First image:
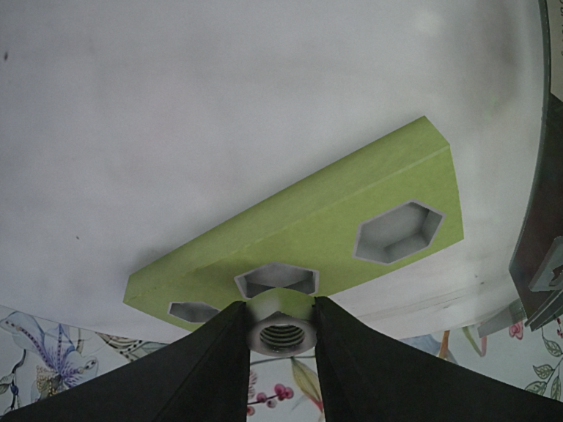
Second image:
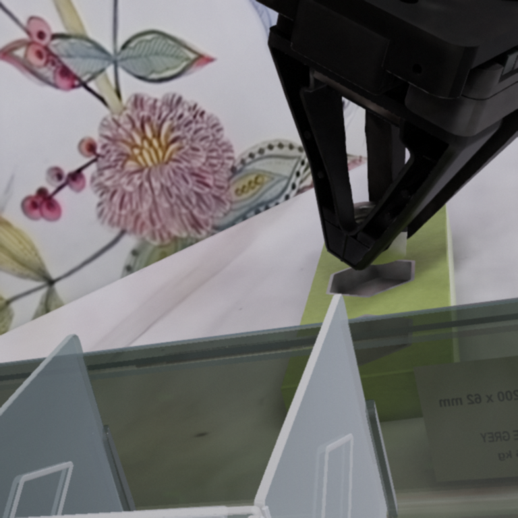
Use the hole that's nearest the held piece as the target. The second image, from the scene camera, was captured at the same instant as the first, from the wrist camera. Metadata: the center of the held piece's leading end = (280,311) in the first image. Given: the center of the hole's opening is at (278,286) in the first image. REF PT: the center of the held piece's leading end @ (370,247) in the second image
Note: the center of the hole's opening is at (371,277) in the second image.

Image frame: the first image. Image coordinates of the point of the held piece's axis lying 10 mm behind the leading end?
(281,334)

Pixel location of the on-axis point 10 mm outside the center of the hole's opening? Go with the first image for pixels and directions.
(279,310)

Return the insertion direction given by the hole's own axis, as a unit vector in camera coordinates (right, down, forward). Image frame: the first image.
[-0.06, -0.73, 0.68]

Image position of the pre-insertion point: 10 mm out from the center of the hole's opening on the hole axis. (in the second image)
(365,250)

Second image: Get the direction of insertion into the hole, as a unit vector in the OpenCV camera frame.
[0.24, 0.91, 0.33]

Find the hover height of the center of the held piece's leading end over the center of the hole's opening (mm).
11.4

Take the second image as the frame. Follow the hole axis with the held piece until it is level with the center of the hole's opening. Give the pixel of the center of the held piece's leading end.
(377,278)

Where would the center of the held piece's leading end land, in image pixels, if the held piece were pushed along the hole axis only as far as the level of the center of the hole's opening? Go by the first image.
(279,282)

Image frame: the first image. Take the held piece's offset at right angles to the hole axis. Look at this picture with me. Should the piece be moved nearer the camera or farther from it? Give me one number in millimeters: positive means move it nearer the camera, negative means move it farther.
-3.0 mm

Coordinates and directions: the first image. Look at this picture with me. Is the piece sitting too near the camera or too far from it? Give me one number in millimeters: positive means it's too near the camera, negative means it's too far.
+3.0 mm

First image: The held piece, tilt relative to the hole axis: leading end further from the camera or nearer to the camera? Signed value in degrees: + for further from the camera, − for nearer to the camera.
17

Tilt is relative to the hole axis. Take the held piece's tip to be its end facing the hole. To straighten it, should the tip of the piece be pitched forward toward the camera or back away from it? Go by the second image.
The tip should be pitched forward toward the camera.

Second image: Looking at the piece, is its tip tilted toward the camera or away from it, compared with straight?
away
